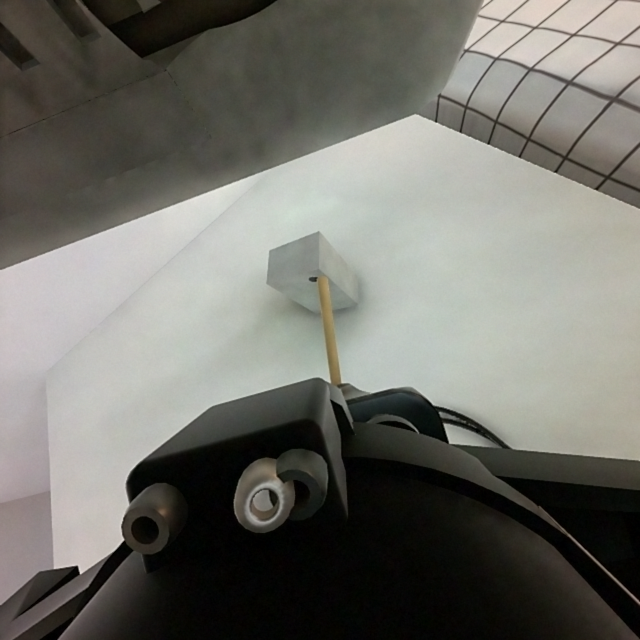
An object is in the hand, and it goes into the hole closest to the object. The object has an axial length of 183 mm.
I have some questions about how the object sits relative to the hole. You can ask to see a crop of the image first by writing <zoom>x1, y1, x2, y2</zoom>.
<zoom>290, 250, 390, 350</zoom>
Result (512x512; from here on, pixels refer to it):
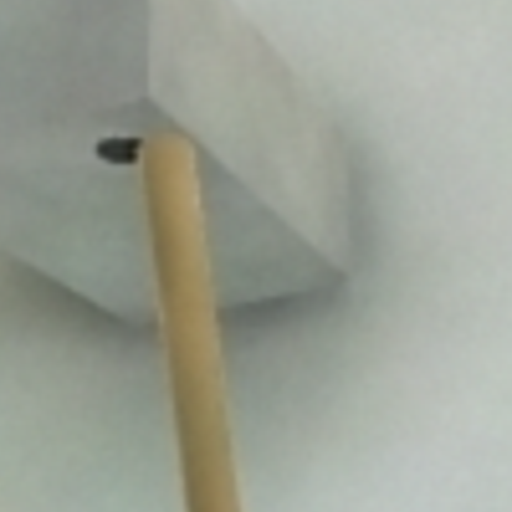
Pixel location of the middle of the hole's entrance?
(122, 150)
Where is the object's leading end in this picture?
(164, 148)
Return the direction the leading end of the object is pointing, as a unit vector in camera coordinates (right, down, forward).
[-0.12, -0.93, 0.34]
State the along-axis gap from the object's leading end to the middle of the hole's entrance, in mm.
6.9 mm
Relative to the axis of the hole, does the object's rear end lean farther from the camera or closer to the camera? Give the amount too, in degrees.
closer, 1°
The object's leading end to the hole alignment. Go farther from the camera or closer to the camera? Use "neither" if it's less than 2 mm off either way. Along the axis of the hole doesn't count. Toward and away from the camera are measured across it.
farther
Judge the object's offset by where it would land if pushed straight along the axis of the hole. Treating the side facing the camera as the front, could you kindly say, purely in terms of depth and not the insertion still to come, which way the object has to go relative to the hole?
Toward the back
